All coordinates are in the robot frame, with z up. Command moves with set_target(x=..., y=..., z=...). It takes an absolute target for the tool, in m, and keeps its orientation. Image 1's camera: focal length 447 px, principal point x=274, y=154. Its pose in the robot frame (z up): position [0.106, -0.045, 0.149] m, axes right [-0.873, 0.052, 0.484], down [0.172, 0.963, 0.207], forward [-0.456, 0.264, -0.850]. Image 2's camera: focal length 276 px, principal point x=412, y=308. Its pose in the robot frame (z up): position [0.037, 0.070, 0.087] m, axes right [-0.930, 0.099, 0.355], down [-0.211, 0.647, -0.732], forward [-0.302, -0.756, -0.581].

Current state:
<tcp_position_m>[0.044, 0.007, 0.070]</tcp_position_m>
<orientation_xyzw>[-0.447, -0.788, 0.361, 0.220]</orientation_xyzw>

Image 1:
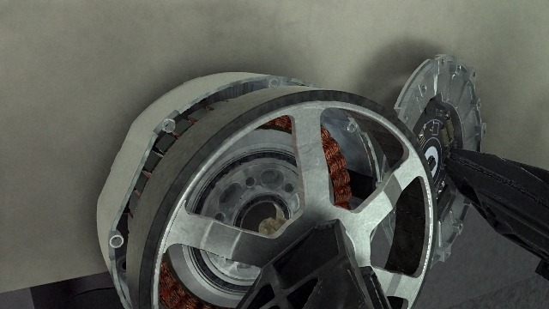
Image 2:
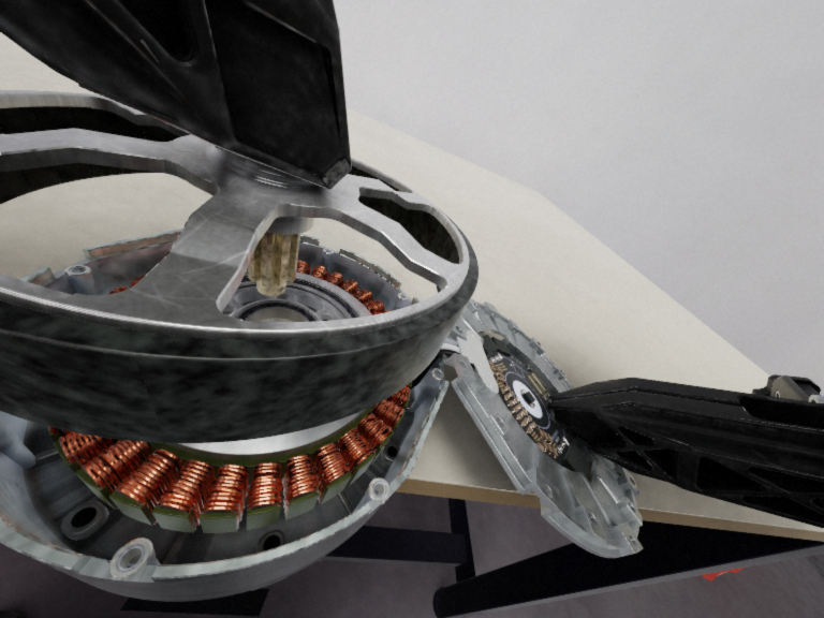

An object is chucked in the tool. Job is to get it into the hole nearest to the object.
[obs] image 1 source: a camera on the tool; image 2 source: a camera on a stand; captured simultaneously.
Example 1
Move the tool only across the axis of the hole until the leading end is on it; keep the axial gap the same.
set_target(x=0.041, y=0.010, z=0.070)
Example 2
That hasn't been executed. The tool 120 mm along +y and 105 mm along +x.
set_target(x=0.149, y=0.127, z=0.070)
